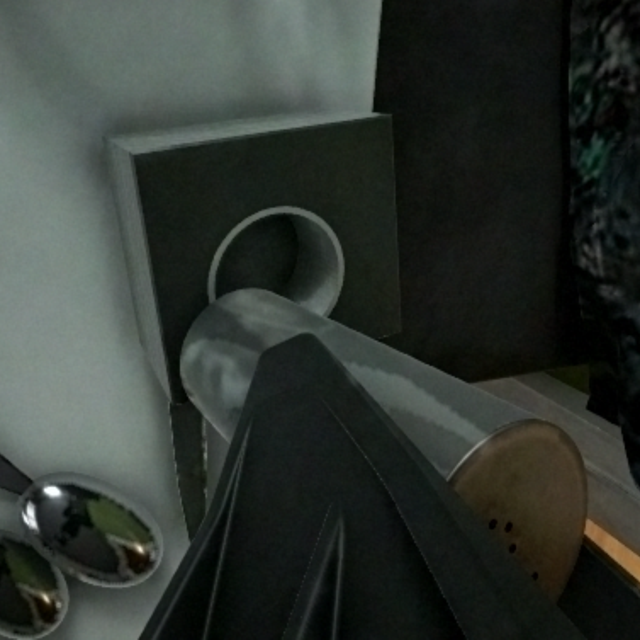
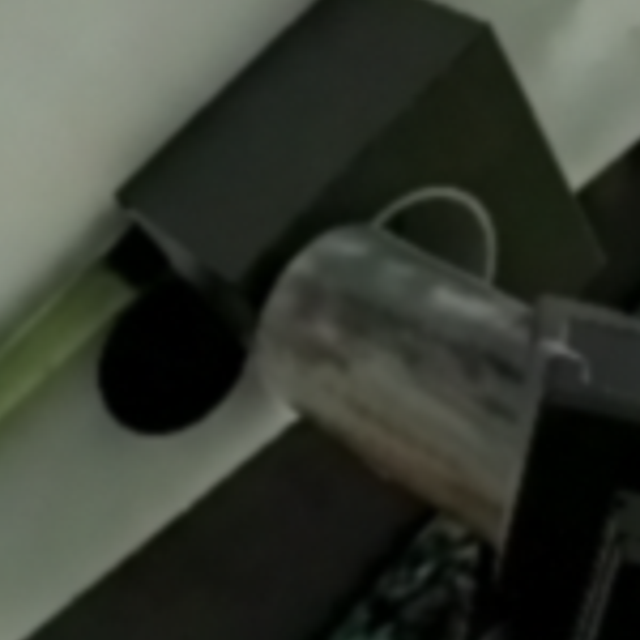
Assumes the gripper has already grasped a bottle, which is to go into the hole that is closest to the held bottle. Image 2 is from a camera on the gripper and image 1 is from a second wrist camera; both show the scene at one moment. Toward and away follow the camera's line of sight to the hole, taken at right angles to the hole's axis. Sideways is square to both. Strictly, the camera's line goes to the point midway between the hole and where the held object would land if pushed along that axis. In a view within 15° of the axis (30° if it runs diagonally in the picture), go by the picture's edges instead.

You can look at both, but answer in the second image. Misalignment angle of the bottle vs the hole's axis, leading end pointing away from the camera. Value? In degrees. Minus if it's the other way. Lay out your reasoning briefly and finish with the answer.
Leading end at (333, 317)
30 mm back along its center line: (469, 398)
If it were straight, that would be at (453, 403)
The difference has a component of 11.7 px farther from the camera
At about 4.18 px/mm, that's 11.7 / 4.18 = 2.8 mm
Its back end leans asin(2.8 / 30) = 5° that way, so its leading end points closer to the camera
Answer: -5
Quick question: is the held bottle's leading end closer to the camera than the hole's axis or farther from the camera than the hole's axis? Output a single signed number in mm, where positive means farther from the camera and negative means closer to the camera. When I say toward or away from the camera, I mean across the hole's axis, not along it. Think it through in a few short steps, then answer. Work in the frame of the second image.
The second image: leading end at (333, 317), hole at (416, 286)
The first image: leading end at (245, 355), hole at (279, 279)
Let g be the gap along the axis, d the offset away from the second image's camera, and s the offset downward in the second image
s ≈ 11.9 mm
In the second image it looks -8.5 mm out along the axis: 0.74 g + 0.67 d - 0.02 s = -8.5
In the first image it looks 19.1 mm across the axis (down is positive): -0.87 d + 0.49 s = 19.1
Solving: g = 2.6 mm, d = -15.3 mm
Answer: -15.3
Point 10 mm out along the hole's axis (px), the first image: (297, 292)
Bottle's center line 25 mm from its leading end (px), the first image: (297, 392)
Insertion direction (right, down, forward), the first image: [-0.45, -0.22, 0.86]
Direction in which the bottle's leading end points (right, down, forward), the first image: [-0.51, -0.12, 0.85]
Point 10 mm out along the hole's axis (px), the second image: (454, 310)
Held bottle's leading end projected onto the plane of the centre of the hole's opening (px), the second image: (323, 310)
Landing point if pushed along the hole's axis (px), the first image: (241, 350)
